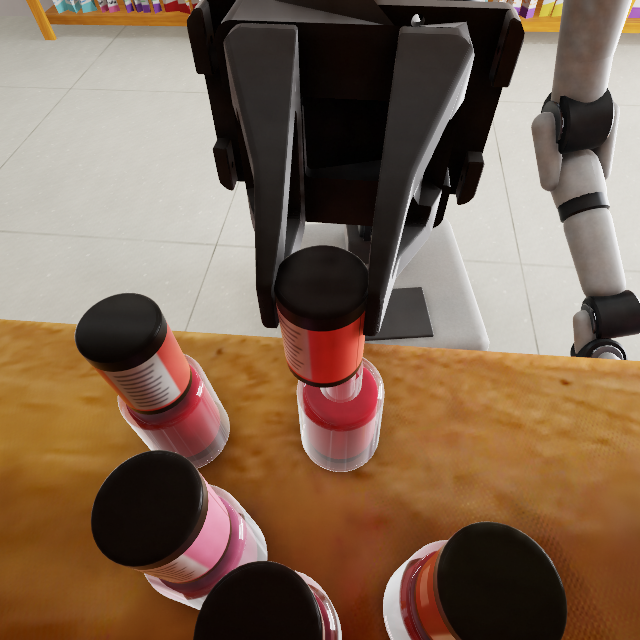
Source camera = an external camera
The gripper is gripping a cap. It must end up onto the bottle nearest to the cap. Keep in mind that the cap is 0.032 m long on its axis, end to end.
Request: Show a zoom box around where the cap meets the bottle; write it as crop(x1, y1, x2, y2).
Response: crop(210, 250, 390, 430)
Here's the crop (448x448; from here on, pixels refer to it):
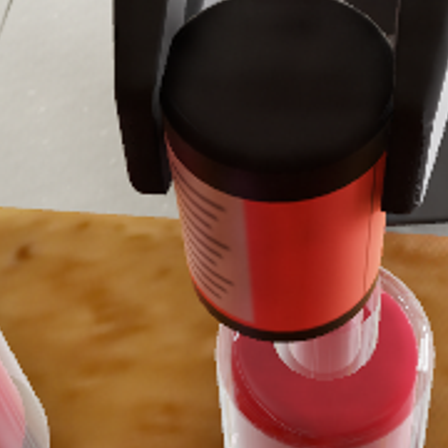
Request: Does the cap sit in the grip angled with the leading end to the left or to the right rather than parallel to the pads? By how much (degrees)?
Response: right, 1°
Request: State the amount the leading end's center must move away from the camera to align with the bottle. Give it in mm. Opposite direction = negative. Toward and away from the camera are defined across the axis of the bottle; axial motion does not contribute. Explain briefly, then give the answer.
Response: Leading end at (284, 257), bottle at (325, 285)
Gap along the axis ≈ 5.1 mm
Pushed straight on, it lands at (285, 280)
Its miss has a component of 5.3 px further from the camera
Scale that way ≈ 7.44 px/mm
Offset = 5.3 / 7.44 = 0.7 mm
Final answer: -0.7
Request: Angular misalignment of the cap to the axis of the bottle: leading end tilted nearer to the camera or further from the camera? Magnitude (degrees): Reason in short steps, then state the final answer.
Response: Leading end at (284, 257)
30 mm back along its center line: (278, 81)
If it were straight, that would be at (276, 83)
The difference has a component of 2.3 px further from the camera
At about 8.33 px/mm, that's 2.3 / 8.33 = 0.3 mm
Its upper end leans asin(0.3 / 30) = 1° that way, so its leading end points nearer to the camera
Final answer: nearer, 1°
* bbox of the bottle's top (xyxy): [268, 237, 382, 336]
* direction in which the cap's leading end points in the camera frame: [0.02, 0.60, 0.80]
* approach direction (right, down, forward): [0.03, 0.59, 0.81]
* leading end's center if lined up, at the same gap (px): (325, 262)
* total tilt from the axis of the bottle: 1°
